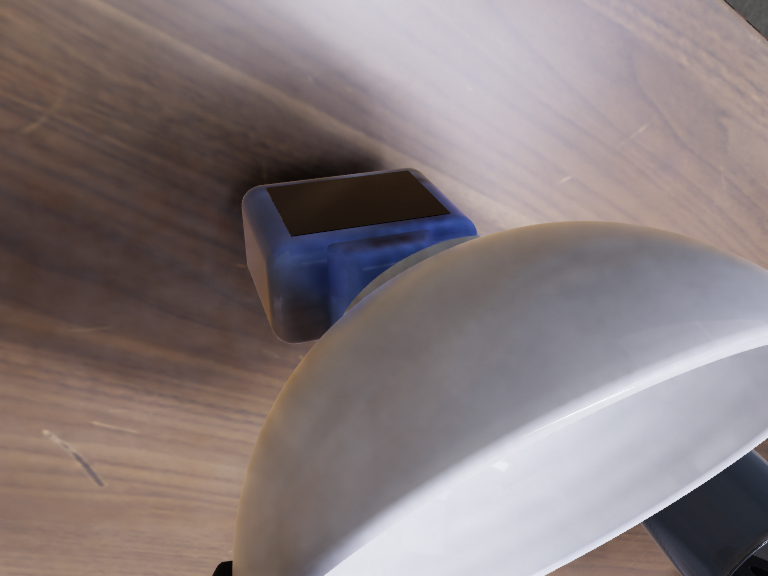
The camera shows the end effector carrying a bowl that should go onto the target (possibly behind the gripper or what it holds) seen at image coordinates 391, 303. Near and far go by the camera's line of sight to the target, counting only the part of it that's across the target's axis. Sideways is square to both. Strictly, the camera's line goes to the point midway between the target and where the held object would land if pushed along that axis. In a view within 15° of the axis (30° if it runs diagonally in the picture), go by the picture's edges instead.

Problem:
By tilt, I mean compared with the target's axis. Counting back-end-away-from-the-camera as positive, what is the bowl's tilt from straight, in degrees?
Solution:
22 degrees

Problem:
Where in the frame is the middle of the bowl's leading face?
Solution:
[430, 306]

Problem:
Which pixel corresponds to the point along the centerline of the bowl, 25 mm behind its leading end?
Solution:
[473, 382]

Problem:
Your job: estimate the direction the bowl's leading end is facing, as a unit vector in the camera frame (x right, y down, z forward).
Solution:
[-0.40, -0.76, 0.52]

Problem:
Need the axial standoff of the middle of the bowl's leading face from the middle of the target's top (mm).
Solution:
10.5

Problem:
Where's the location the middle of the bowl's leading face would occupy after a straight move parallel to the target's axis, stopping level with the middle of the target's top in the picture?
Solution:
[416, 287]
